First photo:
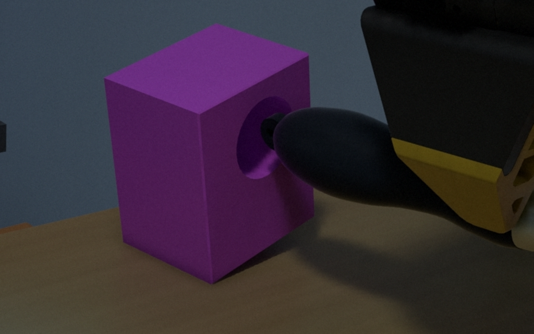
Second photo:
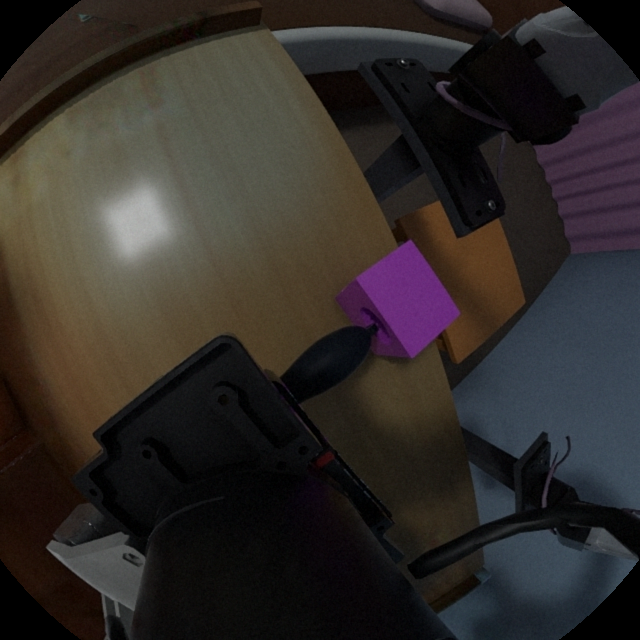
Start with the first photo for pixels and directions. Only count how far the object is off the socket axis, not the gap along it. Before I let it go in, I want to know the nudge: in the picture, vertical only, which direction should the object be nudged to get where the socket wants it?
Down

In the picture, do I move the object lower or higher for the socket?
Move it lower in the picture.

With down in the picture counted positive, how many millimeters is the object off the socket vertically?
-3.2 mm

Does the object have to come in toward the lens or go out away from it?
out

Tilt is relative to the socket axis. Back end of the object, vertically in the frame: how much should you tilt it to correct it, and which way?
1.6°, down

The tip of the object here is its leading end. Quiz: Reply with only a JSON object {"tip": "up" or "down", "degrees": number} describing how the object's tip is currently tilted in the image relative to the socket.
{"tip": "down", "degrees": 1.6}

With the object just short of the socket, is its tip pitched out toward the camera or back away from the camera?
Back away from the camera

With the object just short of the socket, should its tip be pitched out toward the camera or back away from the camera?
Out toward the camera

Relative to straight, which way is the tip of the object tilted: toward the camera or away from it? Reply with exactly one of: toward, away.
away
